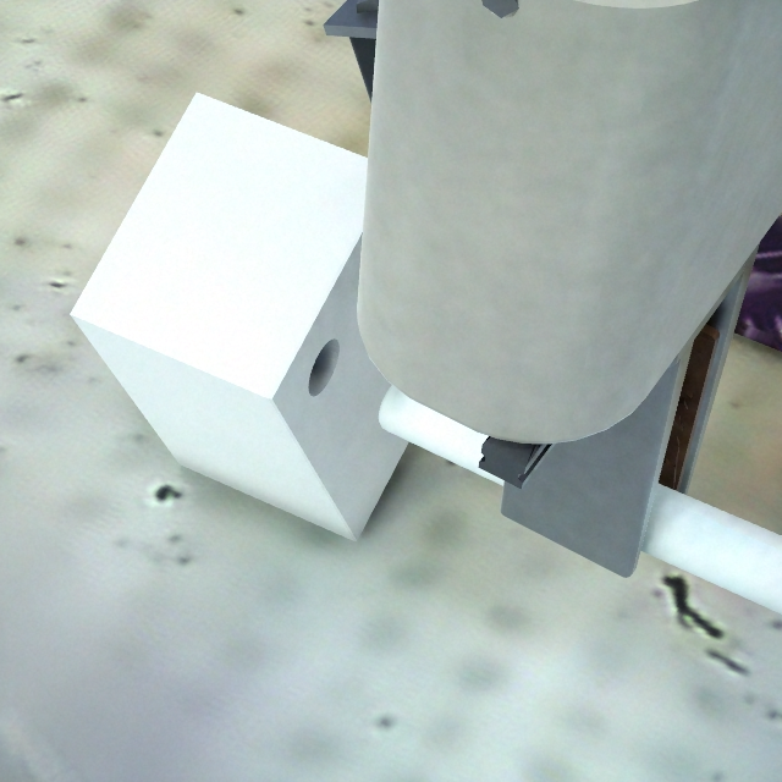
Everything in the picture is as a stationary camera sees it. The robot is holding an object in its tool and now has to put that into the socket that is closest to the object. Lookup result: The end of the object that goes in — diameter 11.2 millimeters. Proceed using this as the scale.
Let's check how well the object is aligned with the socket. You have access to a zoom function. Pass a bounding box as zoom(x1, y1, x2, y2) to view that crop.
zoom(240, 260, 490, 510)
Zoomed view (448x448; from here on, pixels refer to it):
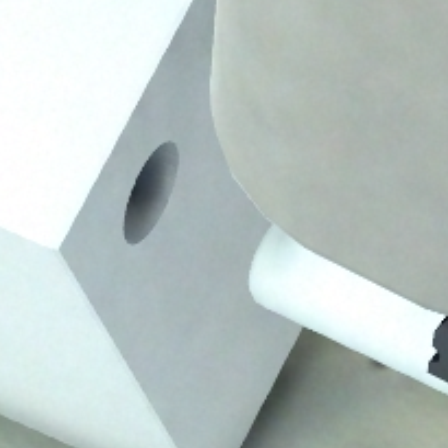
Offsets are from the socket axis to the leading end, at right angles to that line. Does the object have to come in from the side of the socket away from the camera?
No
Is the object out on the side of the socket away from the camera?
No
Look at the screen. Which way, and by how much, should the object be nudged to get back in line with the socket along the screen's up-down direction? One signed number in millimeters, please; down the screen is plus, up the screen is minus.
-1.4 mm
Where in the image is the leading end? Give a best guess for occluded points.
x=266, y=255
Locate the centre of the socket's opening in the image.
x=151, y=193
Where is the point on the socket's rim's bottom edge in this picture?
x=129, y=244
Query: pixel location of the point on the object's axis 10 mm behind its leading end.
x=349, y=291
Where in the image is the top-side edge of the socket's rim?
x=172, y=141
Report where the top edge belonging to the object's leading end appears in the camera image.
x=285, y=211
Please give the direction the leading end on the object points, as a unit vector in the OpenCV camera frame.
[-0.87, -0.37, 0.33]
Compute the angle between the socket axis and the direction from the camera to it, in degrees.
70 deg
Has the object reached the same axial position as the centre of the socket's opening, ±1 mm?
No
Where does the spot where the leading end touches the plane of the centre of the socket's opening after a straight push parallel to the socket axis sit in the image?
x=132, y=198
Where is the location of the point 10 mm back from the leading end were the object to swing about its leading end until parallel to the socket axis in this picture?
x=349, y=290
